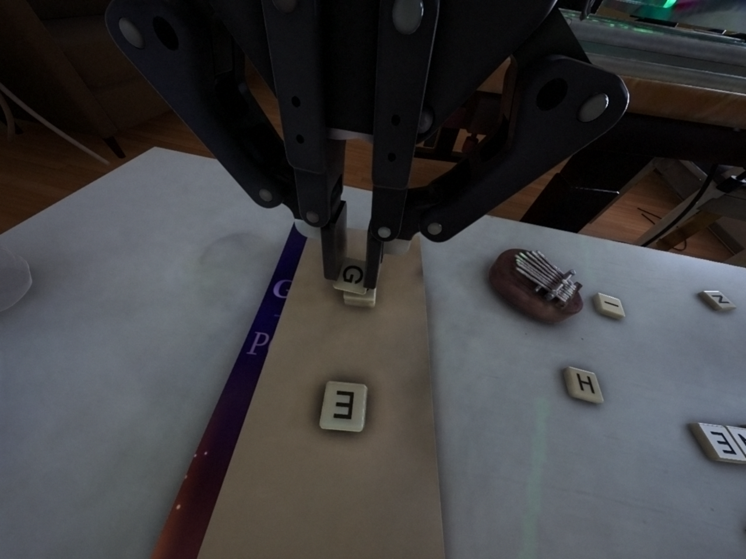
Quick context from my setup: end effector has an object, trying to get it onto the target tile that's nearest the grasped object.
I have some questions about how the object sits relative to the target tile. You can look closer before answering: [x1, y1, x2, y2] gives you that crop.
[290, 220, 390, 320]
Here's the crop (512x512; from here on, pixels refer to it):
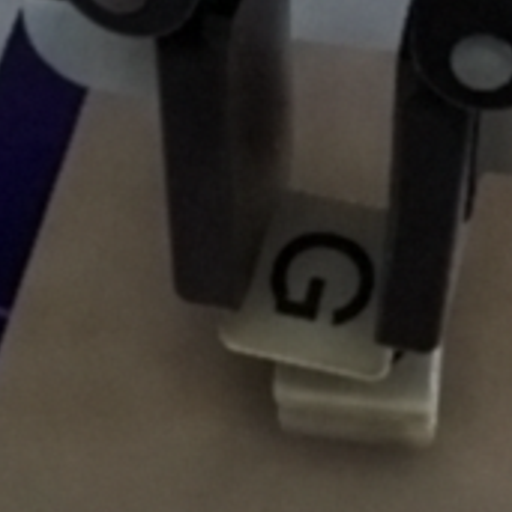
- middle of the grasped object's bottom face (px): (323, 286)
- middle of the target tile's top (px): (361, 328)
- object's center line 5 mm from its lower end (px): (319, 276)
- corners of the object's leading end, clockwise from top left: (263, 191), (422, 225), (385, 384), (221, 348)
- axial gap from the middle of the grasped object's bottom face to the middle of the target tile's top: 9.8 mm
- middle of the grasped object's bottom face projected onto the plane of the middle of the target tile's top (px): (320, 334)
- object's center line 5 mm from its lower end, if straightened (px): (324, 259)
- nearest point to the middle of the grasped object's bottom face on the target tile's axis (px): (366, 280)
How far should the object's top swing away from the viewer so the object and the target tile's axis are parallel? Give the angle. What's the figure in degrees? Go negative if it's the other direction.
24.5
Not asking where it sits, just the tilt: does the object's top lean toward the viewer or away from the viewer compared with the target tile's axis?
toward
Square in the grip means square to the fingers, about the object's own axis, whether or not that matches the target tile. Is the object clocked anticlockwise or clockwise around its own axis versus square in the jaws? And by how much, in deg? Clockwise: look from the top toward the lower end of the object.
clockwise, 0.5 degrees
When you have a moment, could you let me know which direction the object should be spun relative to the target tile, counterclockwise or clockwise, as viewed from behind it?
Counterclockwise
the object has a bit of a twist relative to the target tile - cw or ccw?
cw
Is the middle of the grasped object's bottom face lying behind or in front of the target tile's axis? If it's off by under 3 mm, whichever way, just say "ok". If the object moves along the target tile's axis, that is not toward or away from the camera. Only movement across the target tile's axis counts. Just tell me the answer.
ok
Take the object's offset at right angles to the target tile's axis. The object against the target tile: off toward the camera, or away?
toward the camera
